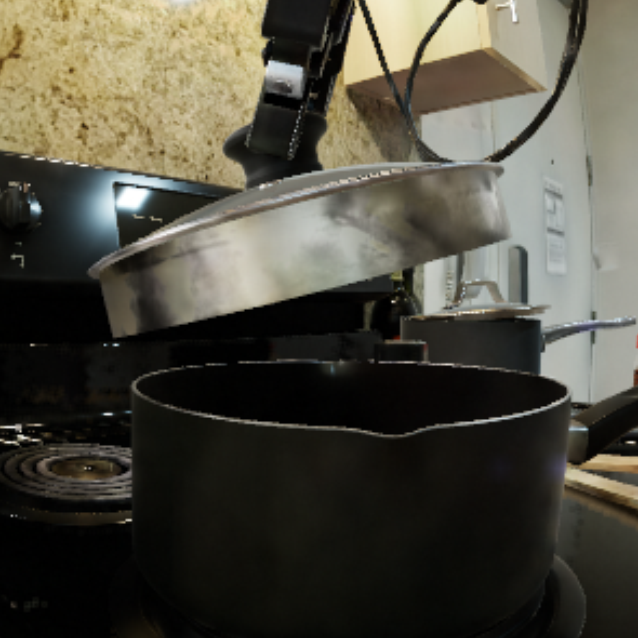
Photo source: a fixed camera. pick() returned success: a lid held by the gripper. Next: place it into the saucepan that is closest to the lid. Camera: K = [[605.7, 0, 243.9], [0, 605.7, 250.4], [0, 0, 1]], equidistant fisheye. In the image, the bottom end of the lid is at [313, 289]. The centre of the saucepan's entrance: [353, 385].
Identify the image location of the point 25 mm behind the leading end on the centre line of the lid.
[301, 239]
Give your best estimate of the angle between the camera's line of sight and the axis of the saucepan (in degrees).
82 deg
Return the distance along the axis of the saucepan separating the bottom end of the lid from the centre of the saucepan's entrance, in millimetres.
45.7 mm
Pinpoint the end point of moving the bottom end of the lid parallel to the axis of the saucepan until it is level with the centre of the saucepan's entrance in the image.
[312, 382]
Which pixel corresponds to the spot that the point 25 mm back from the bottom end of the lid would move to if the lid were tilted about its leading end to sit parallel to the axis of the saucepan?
[314, 238]
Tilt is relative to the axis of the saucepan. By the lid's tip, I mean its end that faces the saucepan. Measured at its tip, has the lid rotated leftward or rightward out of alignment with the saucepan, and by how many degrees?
Rightward, 14°
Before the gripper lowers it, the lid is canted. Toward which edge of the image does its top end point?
Left
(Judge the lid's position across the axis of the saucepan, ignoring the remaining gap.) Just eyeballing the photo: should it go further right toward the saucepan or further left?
It should go further right.
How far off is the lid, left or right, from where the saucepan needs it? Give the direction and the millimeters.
20.0 mm left
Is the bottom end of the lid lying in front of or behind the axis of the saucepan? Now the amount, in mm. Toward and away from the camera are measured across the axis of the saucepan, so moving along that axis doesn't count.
Unclear from this view: somewhere between 10.0 mm in front and 19.0 mm behind. A closer look or another angle would help.
